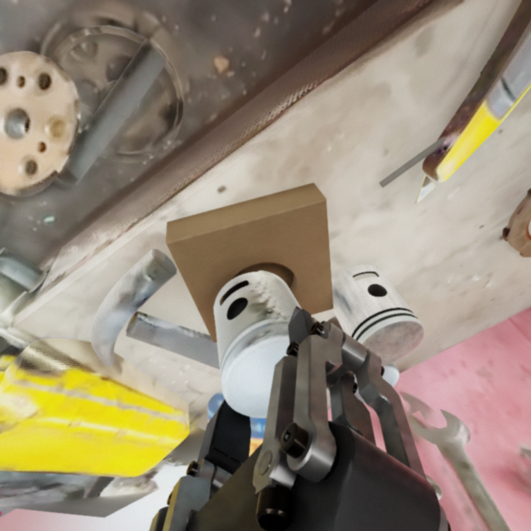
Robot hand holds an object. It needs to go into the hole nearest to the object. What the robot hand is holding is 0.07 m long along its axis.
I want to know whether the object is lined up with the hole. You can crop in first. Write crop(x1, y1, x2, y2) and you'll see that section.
crop(160, 230, 400, 470)
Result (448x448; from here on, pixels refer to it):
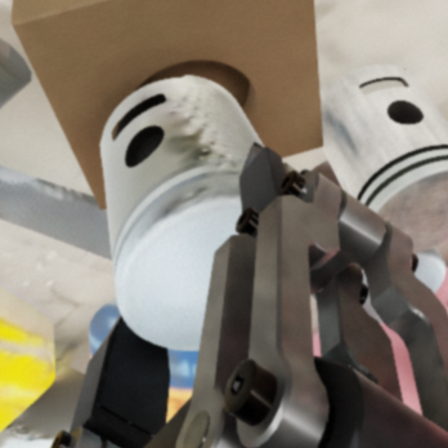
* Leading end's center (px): (175, 141)
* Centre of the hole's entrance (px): (192, 116)
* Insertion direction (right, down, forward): [-0.20, -0.61, 0.77]
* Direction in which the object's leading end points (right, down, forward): [-0.21, -0.44, 0.87]
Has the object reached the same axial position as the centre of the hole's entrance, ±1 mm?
No
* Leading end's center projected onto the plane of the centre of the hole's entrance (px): (166, 103)
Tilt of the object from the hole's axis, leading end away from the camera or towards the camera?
Away
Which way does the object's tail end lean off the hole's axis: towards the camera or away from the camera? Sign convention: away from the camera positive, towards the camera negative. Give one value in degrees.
-11
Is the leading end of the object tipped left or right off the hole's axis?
Left
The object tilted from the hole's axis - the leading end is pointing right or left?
Left
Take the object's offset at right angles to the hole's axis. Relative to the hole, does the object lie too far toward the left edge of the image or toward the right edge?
It lies too far toward the left edge.
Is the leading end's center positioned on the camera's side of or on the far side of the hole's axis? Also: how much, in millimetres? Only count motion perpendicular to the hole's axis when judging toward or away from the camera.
Camera's side, 10.9 mm
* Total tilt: 12°
